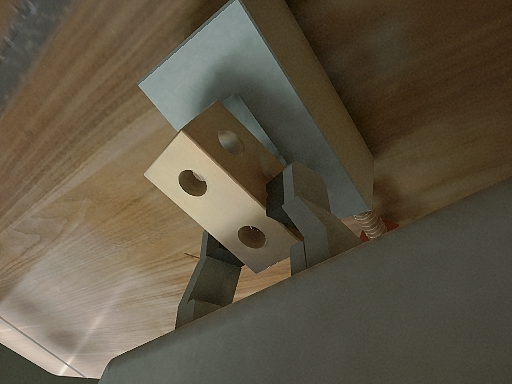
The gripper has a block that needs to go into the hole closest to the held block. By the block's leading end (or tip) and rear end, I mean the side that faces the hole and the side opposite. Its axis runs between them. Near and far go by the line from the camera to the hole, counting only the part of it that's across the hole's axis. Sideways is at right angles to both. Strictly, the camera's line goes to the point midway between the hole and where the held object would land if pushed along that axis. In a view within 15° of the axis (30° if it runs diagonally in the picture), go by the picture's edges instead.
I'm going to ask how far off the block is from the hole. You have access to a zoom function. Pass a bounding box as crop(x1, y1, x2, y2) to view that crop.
crop(130, 30, 380, 280)
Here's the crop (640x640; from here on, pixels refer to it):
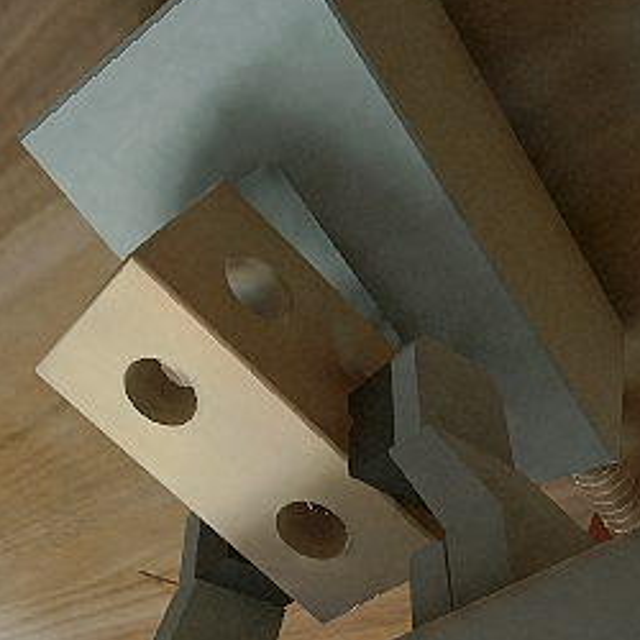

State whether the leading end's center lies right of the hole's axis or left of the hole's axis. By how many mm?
0 mm

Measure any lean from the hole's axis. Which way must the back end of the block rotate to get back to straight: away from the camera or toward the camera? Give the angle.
Away from the camera, 4°

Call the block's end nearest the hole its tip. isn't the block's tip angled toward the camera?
no

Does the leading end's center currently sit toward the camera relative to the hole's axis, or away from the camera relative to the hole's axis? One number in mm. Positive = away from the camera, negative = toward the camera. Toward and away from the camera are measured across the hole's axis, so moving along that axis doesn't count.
-2

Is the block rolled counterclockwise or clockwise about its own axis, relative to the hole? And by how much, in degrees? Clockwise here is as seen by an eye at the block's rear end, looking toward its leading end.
Counterclockwise, 13 degrees
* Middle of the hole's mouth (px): x=313, y=340
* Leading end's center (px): x=305, y=359
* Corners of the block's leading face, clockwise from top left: x=224, y=174, x=486, y=437, x=370, y=509, x=130, y=284
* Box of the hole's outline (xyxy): [148, 159, 469, 477]
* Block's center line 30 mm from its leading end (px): x=238, y=463
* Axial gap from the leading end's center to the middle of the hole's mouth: 8 mm
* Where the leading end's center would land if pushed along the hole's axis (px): x=319, y=333
